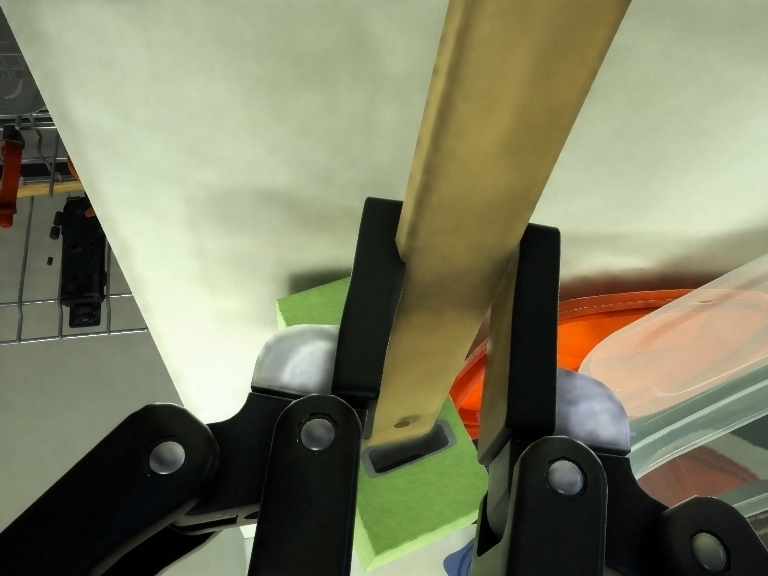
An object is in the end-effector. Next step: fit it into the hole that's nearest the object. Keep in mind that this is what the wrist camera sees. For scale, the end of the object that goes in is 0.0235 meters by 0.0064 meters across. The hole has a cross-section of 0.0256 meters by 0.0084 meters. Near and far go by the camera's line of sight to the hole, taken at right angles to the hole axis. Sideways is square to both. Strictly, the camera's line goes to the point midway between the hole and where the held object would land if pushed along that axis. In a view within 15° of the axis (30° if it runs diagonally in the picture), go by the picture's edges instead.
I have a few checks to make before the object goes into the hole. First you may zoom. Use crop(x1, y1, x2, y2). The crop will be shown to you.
crop(280, 300, 520, 540)
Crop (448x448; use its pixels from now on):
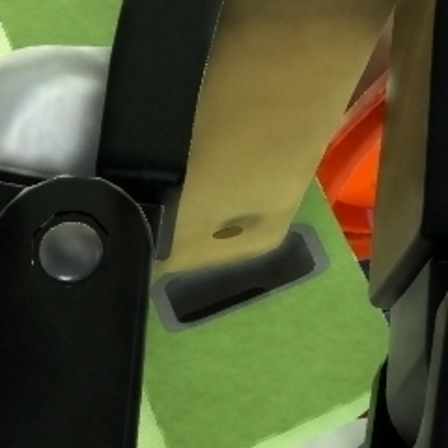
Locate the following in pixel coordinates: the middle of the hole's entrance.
(240, 275)
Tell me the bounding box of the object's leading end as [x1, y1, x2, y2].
[138, 222, 268, 275]
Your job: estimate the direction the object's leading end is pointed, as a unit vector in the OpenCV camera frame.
[-0.10, 0.51, 0.85]
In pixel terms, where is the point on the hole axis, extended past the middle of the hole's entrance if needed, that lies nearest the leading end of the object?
(251, 252)
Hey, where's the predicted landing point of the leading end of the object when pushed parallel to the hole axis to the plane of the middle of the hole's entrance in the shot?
(195, 271)
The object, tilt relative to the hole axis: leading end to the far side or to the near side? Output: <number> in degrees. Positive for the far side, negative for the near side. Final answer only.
-1
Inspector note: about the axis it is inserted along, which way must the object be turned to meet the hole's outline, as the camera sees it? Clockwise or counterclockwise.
counterclockwise
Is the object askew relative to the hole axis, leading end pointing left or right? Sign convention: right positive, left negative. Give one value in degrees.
1
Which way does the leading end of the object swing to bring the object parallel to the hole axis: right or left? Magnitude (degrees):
Left, 1 degree
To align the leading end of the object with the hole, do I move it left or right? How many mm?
Right, 7 mm
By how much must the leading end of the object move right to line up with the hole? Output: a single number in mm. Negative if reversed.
7
